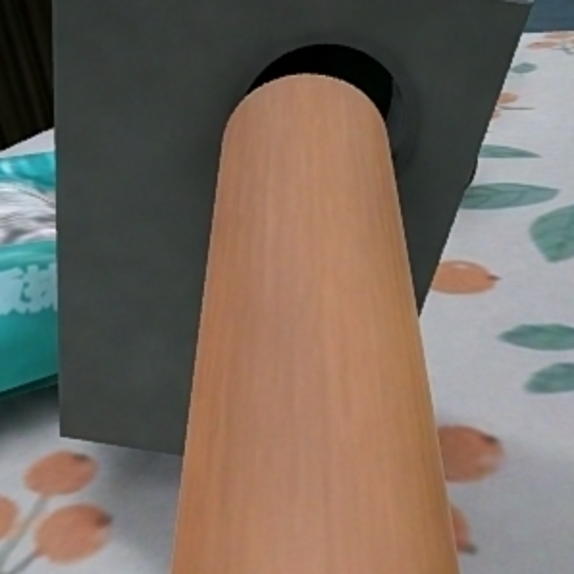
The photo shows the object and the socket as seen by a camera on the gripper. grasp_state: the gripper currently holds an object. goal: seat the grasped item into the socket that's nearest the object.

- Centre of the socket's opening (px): x=320, y=131
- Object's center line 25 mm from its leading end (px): x=305, y=249
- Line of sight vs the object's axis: 33°
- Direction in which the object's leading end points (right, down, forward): [0.08, -0.79, 0.61]
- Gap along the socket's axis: 0.0082 m
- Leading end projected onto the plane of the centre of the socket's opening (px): x=303, y=132
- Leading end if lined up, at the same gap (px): x=321, y=146
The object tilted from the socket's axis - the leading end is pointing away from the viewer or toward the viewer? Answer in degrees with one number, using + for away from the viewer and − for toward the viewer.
-15
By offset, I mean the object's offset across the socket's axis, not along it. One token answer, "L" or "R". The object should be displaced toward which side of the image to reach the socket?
R
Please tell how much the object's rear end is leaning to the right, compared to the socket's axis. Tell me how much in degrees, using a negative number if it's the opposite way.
-1
